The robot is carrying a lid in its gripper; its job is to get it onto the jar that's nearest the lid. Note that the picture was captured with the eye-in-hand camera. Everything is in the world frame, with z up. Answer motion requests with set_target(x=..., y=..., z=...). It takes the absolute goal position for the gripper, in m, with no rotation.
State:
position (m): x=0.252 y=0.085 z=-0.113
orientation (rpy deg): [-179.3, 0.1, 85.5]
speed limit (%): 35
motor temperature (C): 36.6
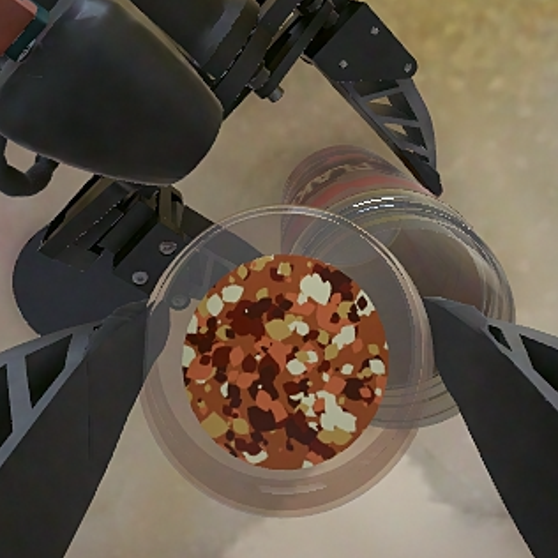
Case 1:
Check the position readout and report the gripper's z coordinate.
-0.113

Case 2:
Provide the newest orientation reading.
[-179.3, 0.1, 85.5]

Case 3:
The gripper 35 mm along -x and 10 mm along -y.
set_target(x=0.217, y=0.075, z=-0.113)

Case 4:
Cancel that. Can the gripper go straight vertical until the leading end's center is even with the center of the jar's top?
set_target(x=0.252, y=0.085, z=-0.121)
